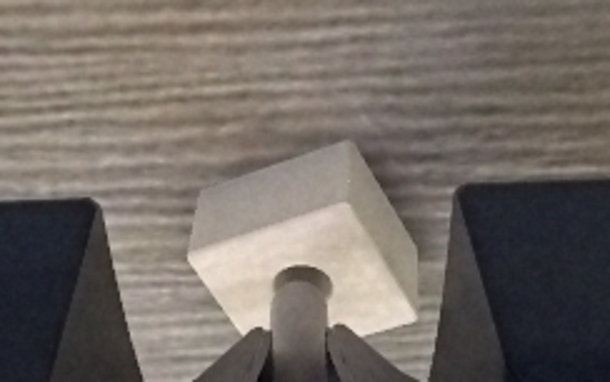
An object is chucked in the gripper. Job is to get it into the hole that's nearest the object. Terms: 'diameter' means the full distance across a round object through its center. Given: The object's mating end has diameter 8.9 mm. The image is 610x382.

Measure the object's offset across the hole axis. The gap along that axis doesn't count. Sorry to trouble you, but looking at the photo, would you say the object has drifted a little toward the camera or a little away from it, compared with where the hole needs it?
toward
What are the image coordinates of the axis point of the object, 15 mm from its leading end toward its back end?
[298, 354]
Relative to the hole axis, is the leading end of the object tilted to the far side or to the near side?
Far side
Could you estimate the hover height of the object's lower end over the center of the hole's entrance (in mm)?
11.7
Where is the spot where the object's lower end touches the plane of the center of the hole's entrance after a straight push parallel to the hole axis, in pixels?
[304, 248]
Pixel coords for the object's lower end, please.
[299, 308]
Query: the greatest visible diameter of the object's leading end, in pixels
58
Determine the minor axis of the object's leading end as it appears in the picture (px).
57
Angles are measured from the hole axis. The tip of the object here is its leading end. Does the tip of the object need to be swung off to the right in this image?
Yes.
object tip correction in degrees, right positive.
2
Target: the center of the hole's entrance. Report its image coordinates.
[302, 288]
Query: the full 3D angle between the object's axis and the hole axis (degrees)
28
